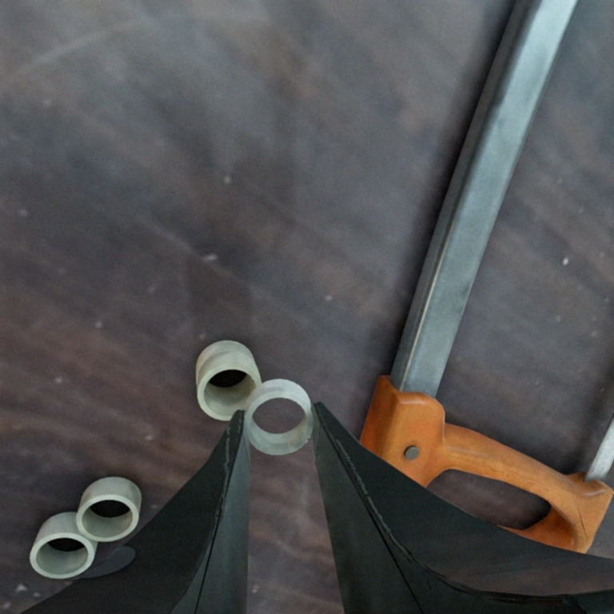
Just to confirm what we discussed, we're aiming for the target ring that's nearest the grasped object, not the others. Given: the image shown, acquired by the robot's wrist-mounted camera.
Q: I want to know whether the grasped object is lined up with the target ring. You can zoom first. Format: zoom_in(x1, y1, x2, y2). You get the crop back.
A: zoom_in(190, 290, 410, 510)
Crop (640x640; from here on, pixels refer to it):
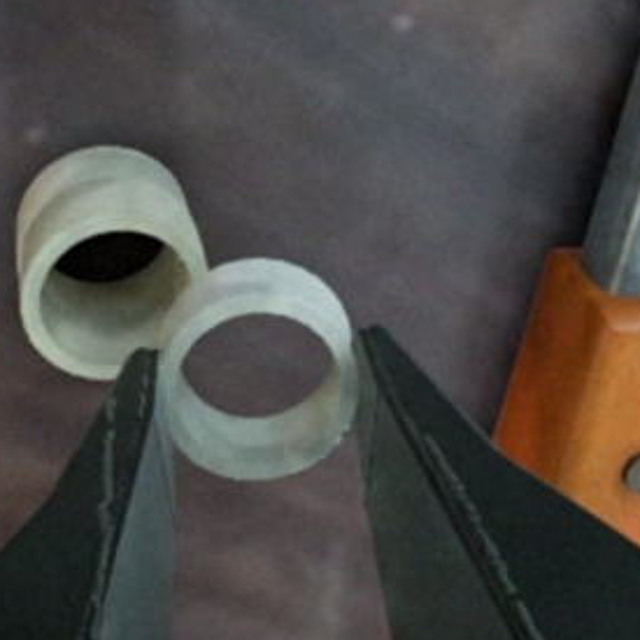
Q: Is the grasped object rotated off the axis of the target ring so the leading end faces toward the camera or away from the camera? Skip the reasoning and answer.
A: away
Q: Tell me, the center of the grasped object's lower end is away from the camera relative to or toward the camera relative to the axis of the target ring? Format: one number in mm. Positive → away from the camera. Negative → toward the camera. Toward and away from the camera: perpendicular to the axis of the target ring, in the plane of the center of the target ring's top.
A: 6.4
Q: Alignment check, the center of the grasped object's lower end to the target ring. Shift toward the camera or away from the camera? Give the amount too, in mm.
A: toward, 6.4 mm
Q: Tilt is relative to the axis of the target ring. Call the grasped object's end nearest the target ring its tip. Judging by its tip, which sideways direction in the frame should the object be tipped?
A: Left
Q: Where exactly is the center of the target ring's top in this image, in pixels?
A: [117, 298]
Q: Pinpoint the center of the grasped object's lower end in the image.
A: [255, 347]
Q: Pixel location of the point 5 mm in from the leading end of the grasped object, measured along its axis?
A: [257, 369]
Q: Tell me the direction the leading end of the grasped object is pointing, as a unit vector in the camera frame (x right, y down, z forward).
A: [-0.10, -0.23, 0.97]
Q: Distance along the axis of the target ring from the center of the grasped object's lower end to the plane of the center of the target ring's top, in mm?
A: 7.3 mm
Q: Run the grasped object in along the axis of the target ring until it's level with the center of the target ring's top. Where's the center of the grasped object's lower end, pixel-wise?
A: [244, 314]
